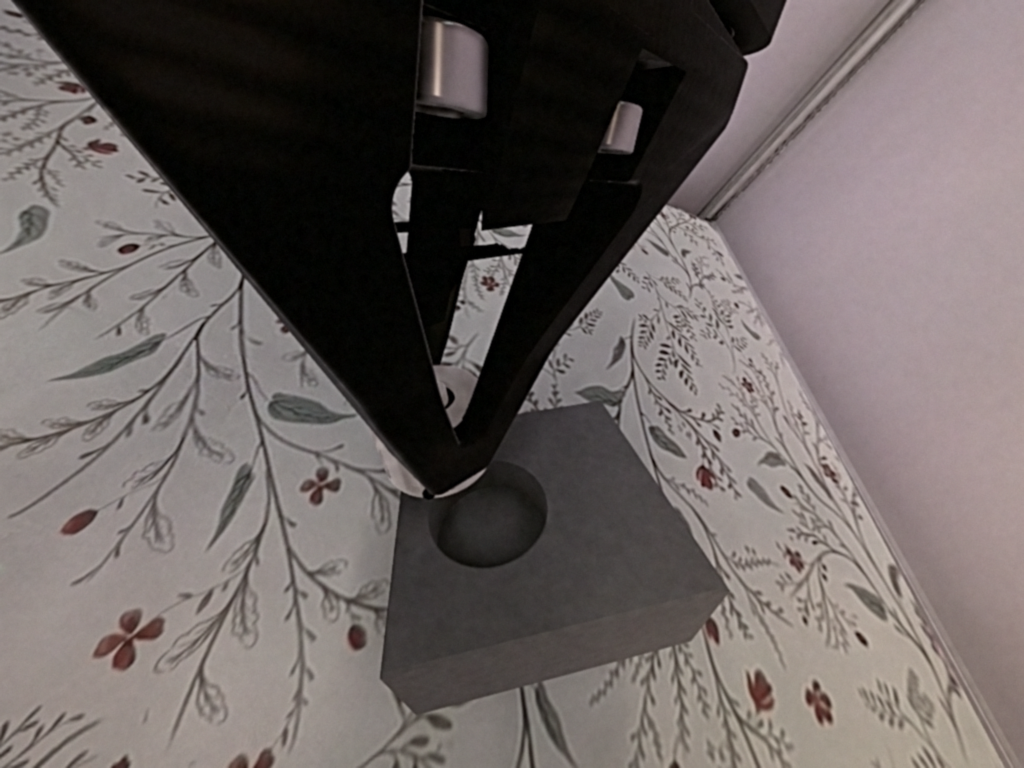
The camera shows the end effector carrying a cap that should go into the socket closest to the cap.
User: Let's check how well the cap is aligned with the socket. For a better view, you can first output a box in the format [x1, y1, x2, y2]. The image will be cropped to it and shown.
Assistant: [320, 350, 600, 630]
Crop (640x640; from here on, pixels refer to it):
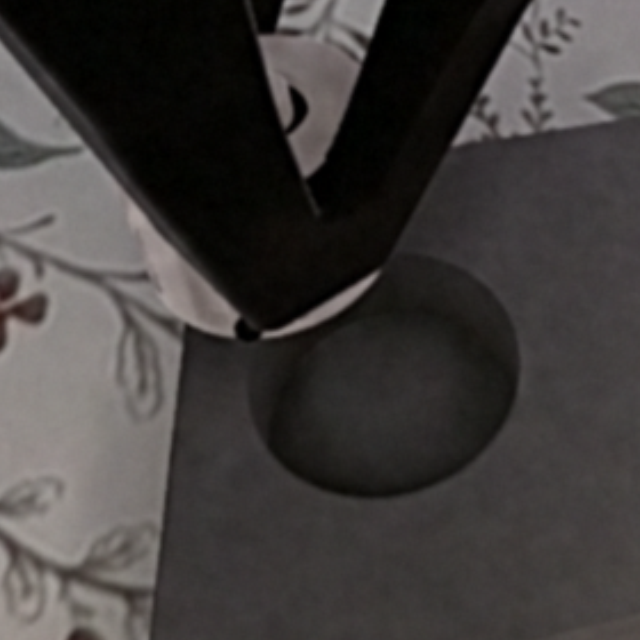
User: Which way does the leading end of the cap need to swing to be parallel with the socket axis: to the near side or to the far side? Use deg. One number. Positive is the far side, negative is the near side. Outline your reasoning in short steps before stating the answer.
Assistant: If it were straight, the cap would be seen about 45° from end-on
It's seen about 42° from end-on
Its rear end leans 45 - 42 = 3° to the near side, so its leading end points to the far side
So: -3
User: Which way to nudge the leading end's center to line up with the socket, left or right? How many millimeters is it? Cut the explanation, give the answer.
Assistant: Right, 8.8 mm
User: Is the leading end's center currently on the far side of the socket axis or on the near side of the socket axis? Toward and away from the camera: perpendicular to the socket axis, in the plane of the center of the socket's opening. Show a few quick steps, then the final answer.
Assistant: Leading end at x=275, y=230, socket at x=384, y=357
Gap along the axis ≈ 6.1 mm
Pushed straight in, it lands at x=283, y=265
Its miss has a component of 114.8 px to the far side
Scale that way ≈ 7.08 px/mm
Offset = 114.8 / 7.08 = 16.2 mm
So: Far side
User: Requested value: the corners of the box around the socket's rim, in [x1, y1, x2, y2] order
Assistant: [247, 252, 520, 498]
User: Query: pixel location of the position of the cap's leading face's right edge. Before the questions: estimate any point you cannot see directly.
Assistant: x=392, y=202
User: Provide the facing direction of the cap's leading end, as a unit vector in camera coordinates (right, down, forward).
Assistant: [0.03, 0.78, 0.62]
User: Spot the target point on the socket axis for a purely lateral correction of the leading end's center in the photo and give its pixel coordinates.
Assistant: x=378, y=321
